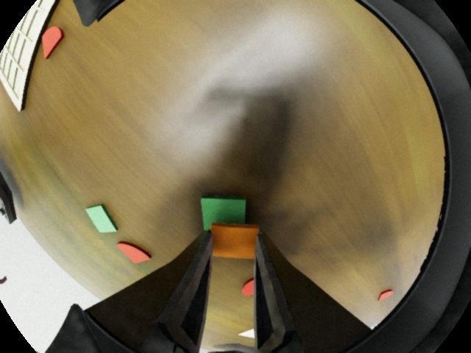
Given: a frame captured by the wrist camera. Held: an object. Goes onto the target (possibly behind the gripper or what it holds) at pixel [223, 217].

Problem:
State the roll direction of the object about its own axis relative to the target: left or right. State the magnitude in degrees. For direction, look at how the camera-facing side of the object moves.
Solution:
Right, 1.4°
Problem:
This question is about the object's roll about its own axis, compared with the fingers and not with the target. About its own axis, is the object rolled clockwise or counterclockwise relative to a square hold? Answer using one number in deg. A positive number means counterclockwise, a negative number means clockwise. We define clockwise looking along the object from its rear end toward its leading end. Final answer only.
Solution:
0.0
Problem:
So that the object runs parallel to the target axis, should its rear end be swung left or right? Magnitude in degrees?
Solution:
Left, 0.5°
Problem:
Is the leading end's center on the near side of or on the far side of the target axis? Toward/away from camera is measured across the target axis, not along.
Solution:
Far side
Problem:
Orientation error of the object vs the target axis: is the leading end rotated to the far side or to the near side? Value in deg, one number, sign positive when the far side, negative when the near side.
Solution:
-1.1
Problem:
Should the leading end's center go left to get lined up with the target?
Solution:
Yes
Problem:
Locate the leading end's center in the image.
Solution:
(234, 239)
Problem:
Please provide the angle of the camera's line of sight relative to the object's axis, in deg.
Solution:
46.3°
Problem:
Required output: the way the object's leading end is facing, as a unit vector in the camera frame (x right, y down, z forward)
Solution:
[0.06, -0.44, 0.90]
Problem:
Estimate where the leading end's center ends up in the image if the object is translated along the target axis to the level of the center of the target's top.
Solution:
(235, 229)
